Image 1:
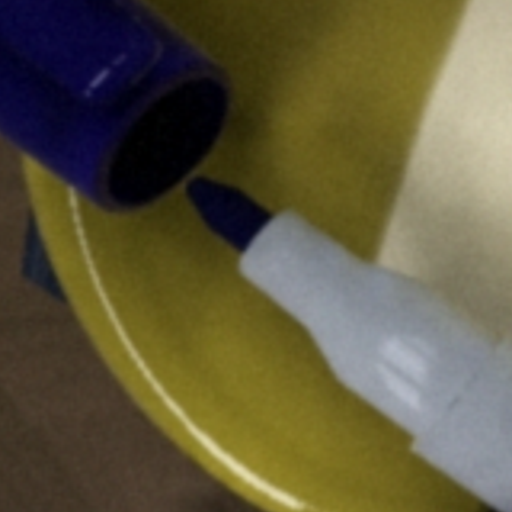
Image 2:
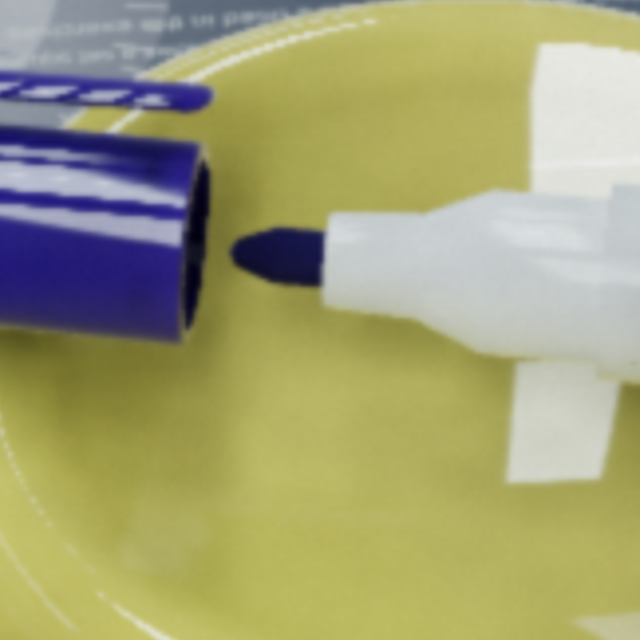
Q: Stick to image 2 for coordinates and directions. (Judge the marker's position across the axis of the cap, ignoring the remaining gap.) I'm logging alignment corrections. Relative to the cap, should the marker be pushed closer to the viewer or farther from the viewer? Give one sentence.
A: It should be pushed farther from the viewer.
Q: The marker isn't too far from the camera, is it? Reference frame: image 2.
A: No, it isn't.
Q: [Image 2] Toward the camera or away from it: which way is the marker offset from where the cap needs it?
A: Toward
